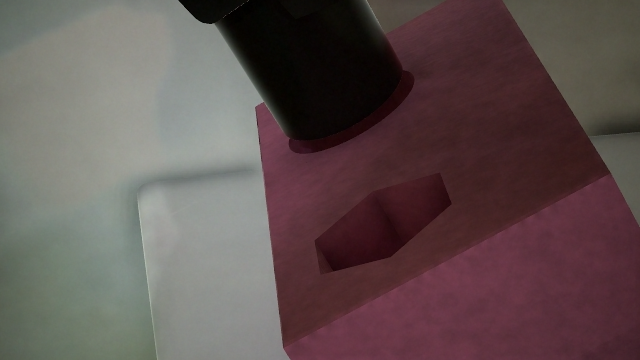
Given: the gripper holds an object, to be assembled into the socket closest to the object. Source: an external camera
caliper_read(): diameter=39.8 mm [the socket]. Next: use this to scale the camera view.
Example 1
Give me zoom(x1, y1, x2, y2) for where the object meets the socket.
zoom(240, 0, 490, 250)
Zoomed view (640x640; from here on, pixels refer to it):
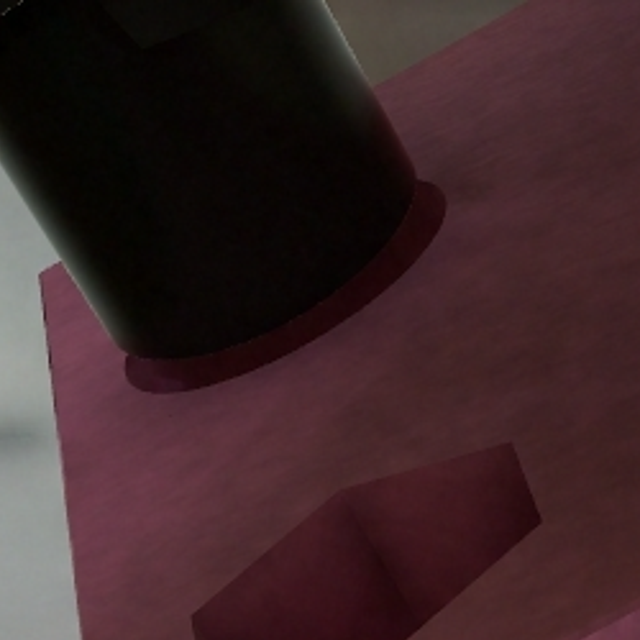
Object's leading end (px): [261, 250]
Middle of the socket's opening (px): [284, 284]
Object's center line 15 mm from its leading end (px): [196, 140]
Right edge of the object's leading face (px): [411, 160]
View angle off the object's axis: 64.6°
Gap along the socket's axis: 0.0046 m
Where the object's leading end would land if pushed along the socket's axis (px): [281, 284]
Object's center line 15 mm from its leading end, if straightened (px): [193, 135]
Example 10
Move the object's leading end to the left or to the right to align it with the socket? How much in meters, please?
0.0002 m right
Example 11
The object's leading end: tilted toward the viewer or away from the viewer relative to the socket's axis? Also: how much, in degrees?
6.7° away
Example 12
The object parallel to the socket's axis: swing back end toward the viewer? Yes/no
No
